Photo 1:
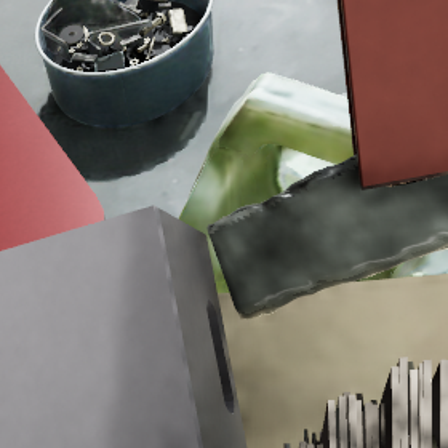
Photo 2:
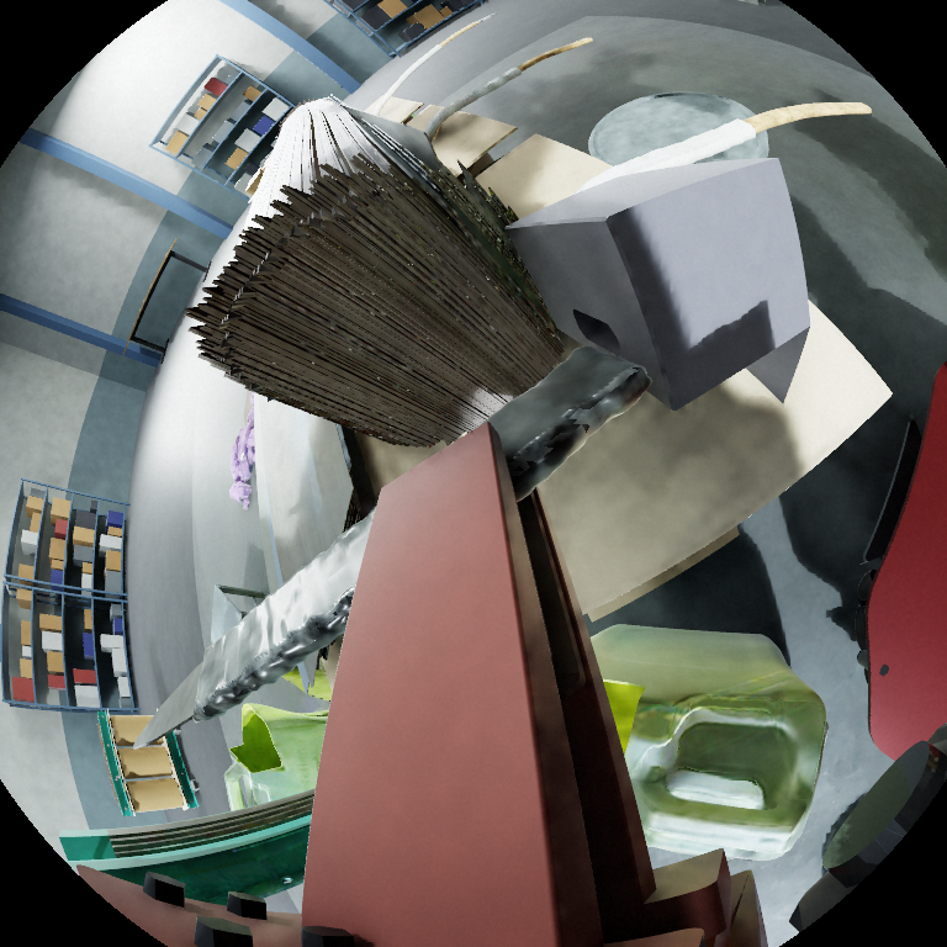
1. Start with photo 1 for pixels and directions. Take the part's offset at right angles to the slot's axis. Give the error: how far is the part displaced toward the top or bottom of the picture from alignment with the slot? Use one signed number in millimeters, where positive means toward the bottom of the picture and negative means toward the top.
-17 mm
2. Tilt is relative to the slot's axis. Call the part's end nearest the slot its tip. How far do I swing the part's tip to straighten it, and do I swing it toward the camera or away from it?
5°, away from the camera
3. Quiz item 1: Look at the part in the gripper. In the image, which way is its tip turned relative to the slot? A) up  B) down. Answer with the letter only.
B
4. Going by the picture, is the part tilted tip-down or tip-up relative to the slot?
tip-down
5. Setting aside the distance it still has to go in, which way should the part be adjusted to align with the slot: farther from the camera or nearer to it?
Nearer
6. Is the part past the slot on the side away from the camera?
Yes
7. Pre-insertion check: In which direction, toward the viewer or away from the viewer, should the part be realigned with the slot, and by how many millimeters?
Toward the viewer, 2 mm
